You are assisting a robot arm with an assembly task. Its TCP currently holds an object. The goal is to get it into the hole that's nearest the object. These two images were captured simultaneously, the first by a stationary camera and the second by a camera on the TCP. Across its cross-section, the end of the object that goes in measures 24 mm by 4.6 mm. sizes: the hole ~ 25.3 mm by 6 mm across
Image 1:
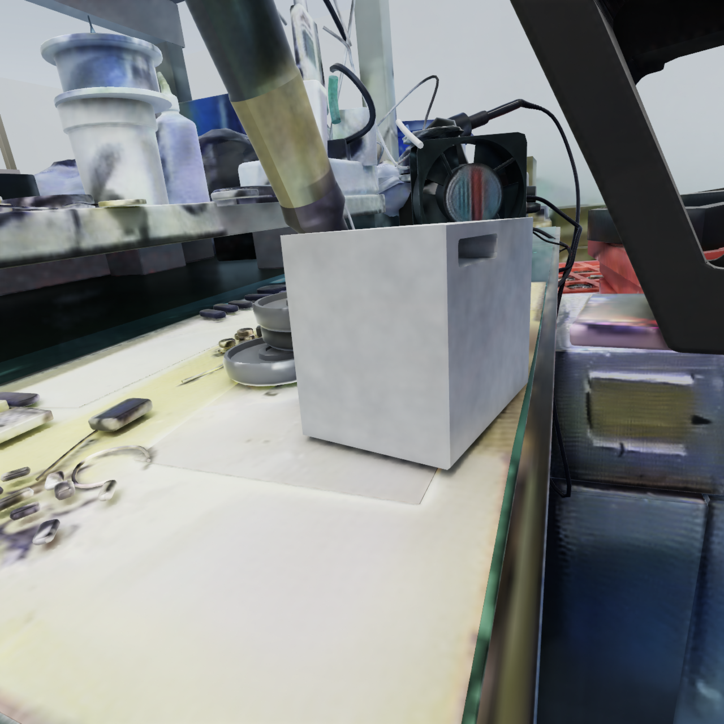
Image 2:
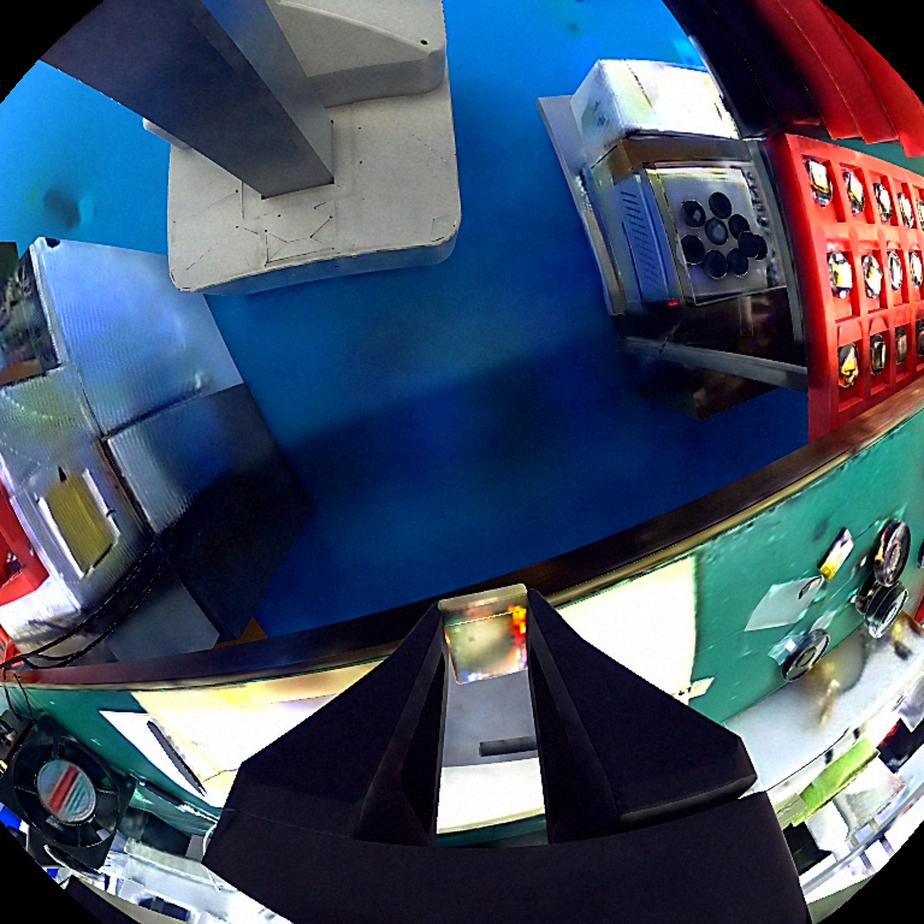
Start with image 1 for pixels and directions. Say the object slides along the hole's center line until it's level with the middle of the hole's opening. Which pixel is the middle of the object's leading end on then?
(486, 313)

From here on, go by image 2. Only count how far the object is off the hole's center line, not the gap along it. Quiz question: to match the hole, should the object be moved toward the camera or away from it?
Toward it

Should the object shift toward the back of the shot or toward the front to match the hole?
Toward the front

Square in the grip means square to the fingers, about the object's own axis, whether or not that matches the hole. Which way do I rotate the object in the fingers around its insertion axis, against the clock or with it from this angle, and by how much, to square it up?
With the clock, 11°

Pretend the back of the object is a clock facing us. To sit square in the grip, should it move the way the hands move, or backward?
It should move the way the hands move, 11°.

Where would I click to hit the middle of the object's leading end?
(493, 672)

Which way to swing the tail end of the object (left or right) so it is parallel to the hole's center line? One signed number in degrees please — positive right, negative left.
0

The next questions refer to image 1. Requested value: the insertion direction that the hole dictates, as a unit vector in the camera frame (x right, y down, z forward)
[-0.83, -0.10, 0.55]

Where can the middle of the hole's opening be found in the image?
(479, 249)

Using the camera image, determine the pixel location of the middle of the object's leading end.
(579, 317)

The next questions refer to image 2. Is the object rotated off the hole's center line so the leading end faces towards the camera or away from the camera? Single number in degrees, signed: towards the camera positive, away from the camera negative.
-2

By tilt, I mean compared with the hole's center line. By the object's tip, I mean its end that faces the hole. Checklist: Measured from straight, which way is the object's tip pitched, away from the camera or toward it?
The tip is pitched 2° away from the camera.

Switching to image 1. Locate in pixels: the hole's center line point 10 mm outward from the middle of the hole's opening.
(523, 247)

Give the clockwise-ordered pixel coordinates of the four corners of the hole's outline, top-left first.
(458, 239), (497, 233), (497, 257), (458, 268)

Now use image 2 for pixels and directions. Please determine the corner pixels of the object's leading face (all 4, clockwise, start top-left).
(454, 675), (527, 659), (531, 669), (456, 686)

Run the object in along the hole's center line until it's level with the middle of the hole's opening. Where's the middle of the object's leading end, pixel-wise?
(498, 709)

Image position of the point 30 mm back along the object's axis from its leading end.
(483, 605)

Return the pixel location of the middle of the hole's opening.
(517, 745)

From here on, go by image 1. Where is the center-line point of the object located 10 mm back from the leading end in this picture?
(630, 318)

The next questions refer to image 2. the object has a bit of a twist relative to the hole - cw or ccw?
ccw

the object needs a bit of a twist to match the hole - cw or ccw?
cw

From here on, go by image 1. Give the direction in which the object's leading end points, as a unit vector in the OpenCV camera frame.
[-0.83, -0.07, 0.56]

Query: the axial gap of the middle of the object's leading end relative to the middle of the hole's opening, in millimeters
21.3 mm
